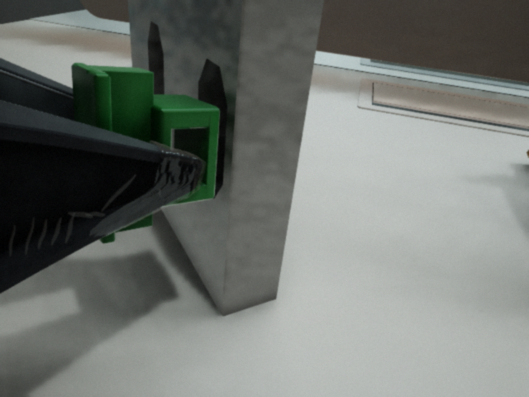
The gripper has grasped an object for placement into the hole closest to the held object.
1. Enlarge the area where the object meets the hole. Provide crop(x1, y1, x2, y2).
crop(60, 20, 370, 330)
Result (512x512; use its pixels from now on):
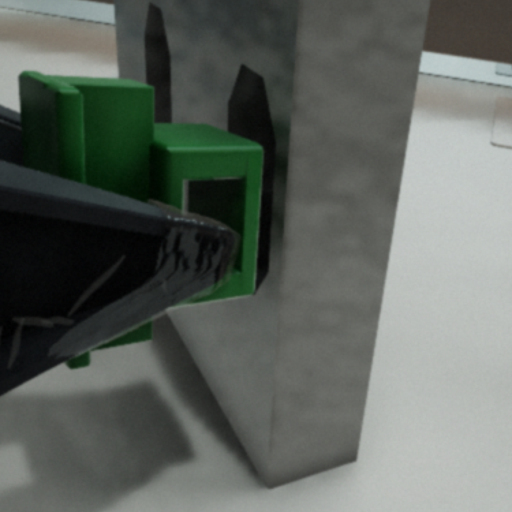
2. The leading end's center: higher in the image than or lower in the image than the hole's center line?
lower
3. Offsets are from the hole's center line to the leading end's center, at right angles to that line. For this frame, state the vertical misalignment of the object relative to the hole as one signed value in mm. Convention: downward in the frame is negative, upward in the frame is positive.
-3.8 mm
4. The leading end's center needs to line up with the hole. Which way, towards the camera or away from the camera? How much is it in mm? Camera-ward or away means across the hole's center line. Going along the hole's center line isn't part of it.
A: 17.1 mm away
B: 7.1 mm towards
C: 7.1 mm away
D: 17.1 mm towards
C
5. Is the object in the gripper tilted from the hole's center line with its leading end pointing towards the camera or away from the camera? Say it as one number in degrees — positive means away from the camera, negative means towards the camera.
+8
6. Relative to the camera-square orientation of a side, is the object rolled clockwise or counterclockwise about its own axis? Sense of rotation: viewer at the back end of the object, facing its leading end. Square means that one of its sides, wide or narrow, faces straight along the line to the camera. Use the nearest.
clockwise
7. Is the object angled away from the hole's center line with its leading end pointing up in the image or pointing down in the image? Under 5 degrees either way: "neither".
neither
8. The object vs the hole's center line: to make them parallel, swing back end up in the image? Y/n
no
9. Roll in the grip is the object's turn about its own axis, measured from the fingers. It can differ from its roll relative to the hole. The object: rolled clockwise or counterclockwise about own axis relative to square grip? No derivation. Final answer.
counterclockwise
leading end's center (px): [232, 208]
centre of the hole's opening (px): [248, 186]
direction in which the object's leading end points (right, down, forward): [0.80, -0.14, 0.58]
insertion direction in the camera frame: [0.87, -0.17, 0.45]
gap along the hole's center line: 6.3 mm
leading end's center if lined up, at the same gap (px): [217, 189]
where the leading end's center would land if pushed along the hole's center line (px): [263, 204]
